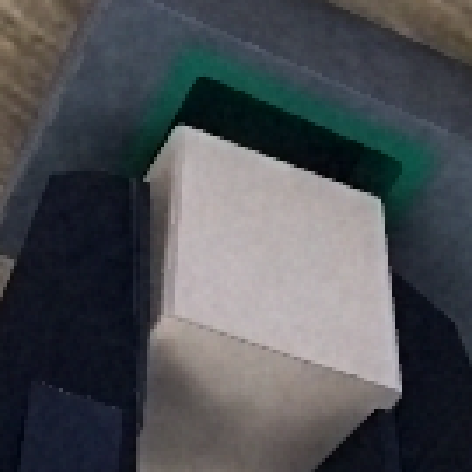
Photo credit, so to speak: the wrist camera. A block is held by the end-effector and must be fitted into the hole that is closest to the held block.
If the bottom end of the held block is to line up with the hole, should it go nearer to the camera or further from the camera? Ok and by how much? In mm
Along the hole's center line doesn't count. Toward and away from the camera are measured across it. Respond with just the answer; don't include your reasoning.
nearer, 0.1 mm
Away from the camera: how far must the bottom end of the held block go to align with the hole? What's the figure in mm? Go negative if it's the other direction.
-0.1
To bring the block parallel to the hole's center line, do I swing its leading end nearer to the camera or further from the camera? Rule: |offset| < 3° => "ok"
further
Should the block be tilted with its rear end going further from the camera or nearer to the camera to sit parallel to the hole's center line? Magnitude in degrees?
nearer, 13°
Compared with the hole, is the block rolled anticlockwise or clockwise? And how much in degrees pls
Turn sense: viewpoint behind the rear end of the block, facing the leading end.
clockwise, 1°
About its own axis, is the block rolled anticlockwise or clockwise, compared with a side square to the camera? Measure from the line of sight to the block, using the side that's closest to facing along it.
clockwise
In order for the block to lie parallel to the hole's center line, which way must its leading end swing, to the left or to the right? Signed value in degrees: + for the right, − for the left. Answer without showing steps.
0
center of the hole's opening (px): (253,206)
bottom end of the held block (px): (233,231)
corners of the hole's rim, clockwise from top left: (196,72), (407,163), (306,329), (104,247)
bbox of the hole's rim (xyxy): [104, 72, 407, 329]
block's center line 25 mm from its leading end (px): (231,391)
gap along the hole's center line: 6.0 mm
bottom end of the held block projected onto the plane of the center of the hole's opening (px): (234,206)
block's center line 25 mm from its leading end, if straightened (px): (229,356)
